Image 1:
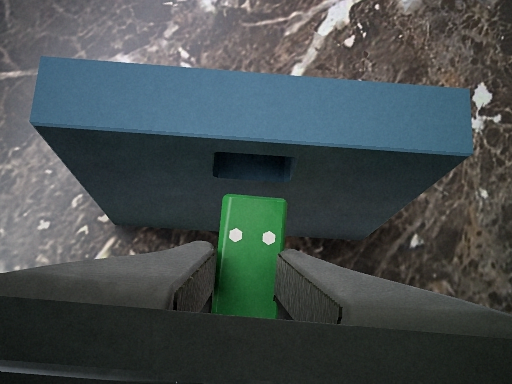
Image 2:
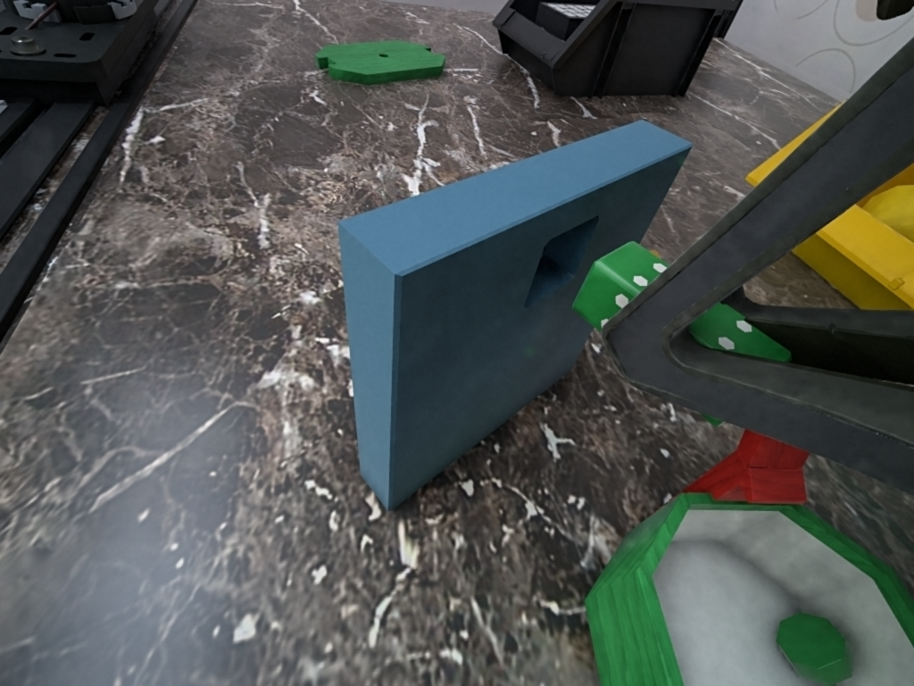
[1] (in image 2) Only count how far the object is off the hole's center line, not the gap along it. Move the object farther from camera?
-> Yes
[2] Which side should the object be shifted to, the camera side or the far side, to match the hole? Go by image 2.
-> The far side, 1.5 mm.
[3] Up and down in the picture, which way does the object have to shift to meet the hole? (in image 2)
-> Down
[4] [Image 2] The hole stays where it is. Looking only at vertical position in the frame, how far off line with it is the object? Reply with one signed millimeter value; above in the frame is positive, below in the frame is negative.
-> +2.8 mm
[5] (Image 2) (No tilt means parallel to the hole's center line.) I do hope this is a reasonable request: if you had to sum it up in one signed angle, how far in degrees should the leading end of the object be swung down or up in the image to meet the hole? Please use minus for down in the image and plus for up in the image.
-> -2°
